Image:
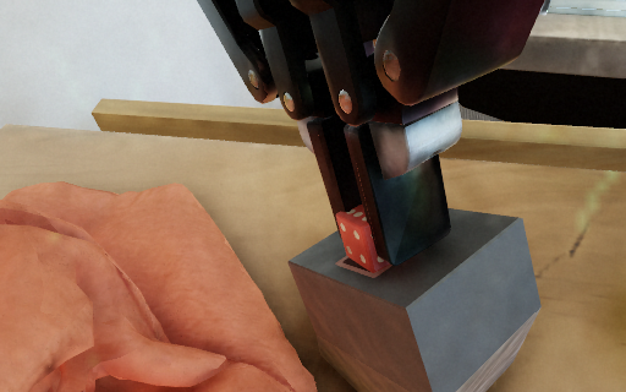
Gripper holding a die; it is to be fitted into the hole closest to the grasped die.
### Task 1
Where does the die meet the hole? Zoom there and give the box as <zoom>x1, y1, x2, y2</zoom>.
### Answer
<zoom>310, 180, 460, 330</zoom>
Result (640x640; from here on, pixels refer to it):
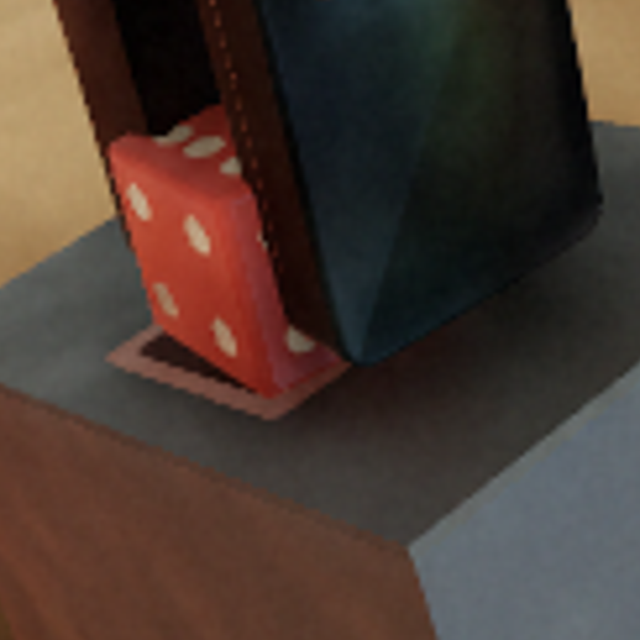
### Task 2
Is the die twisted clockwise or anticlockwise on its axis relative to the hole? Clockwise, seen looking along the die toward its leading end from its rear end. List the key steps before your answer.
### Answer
Across its leading end, its midline runs from (208, 366) to (385, 273)
Matched to the hole, that would run from (219, 372) to (374, 268)
So it's rolled about 9° clockwise
Answer: clockwise
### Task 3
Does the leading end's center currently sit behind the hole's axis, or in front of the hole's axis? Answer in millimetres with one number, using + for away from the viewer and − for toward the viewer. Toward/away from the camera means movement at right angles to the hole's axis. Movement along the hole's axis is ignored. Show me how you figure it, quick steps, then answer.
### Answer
Leading end at (298, 319), hole at (282, 319)
Gap along the axis ≈ 0.9 mm
Pushed straight in, it lands at (302, 331)
Its miss has a component of 16.8 px toward the viewer
Scale that way ≈ 6.91 px/mm
Offset = 16.8 / 6.91 = 2.4 mm
Answer: -2.4
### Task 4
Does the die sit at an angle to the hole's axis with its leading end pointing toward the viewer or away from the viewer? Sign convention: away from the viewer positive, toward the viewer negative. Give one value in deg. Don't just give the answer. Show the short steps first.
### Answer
If it were straight, the die would be seen about 63° from end-on
It's seen about 60° from end-on
Its rear end leans 63 - 60 = 3° toward the viewer, so its leading end points away from the viewer
Answer: 3
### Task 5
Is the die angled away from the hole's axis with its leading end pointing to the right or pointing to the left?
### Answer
left
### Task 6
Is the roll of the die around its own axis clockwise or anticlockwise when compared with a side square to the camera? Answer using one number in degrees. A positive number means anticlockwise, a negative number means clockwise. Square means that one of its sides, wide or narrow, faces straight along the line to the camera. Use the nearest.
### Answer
28
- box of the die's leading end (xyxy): [153, 241, 453, 407]
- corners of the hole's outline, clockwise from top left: (132, 352), (288, 249), (438, 285), (275, 401)
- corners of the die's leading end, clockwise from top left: (153, 329), (324, 241), (453, 308), (269, 407)
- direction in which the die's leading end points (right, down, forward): [0.26, 0.90, 0.35]
